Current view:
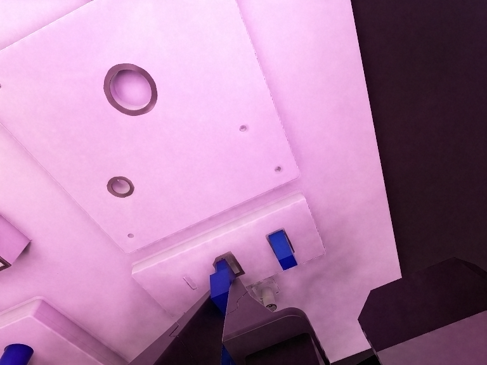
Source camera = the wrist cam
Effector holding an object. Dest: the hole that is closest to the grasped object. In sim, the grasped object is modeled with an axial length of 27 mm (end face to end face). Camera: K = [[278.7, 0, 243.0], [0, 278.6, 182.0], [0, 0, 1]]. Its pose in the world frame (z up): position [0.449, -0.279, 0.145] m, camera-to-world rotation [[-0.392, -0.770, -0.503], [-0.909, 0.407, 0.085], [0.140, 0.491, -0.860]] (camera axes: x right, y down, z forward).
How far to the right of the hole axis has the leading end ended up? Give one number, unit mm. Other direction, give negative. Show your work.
Leading end at (224, 269), hole at (227, 267)
Gap along the axis ≈ 0.7 mm
Pushed straight in, it lands at (224, 268)
Its miss has a component of 3.4 px to the left
Scale that way ≈ 1.56 px/mm
Offset = 3.4 / 1.56 = 2.2 mm
Answer: -2.2
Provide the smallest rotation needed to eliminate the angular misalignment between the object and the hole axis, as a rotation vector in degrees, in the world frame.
[0, 0, 0]
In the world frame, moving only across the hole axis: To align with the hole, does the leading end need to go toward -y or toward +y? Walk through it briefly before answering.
Move to the right ≈ 2.2 mm, along [-0.35, -0.94, 0.00]
Move away from the viewer ≈ -0.5 mm, along [-0.94, 0.35, 0.00]
y: 2.2 × -0.94 + -0.5 × 0.35 = -2.2 mm
Answer: -y
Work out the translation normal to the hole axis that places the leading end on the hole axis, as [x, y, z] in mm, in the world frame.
[-0.3, -2.2, 0.0]
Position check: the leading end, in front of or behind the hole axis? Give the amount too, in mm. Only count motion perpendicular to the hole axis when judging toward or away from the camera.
0.5 mm behind
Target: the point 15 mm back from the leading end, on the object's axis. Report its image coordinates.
(226, 287)
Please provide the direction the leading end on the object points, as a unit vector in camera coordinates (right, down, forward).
[-0.14, -0.49, 0.86]
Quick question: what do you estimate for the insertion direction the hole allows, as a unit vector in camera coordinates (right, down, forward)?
[-0.14, -0.49, 0.86]
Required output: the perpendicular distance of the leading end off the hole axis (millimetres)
2.2
